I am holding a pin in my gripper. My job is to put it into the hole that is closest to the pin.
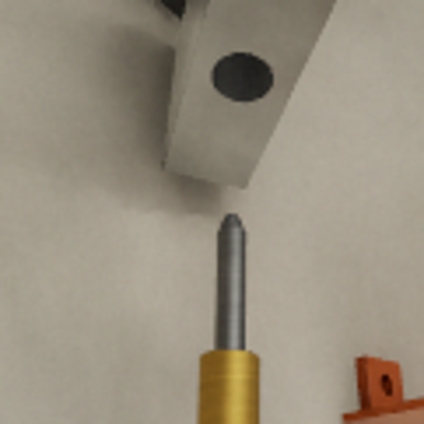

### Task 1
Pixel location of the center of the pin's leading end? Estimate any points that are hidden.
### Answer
(232, 216)

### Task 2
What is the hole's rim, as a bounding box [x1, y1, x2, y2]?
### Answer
[211, 52, 273, 102]

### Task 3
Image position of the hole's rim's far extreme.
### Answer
(240, 102)

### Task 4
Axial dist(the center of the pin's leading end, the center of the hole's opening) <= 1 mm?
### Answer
no

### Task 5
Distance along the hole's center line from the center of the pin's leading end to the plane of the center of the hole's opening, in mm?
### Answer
34.1 mm

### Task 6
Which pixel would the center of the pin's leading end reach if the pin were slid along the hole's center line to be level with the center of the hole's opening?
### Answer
(242, 78)

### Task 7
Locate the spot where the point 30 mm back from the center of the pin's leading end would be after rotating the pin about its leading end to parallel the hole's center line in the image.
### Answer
(221, 354)

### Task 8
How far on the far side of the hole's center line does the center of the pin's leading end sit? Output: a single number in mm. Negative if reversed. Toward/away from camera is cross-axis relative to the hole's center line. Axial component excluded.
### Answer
0.0

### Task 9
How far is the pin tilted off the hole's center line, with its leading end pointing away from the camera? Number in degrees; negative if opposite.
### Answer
-6

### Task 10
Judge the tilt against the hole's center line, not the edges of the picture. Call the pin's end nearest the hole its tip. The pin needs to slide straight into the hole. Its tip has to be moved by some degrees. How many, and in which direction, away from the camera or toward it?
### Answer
6 degrees, away from the camera.

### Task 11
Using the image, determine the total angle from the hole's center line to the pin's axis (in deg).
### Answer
7 degrees
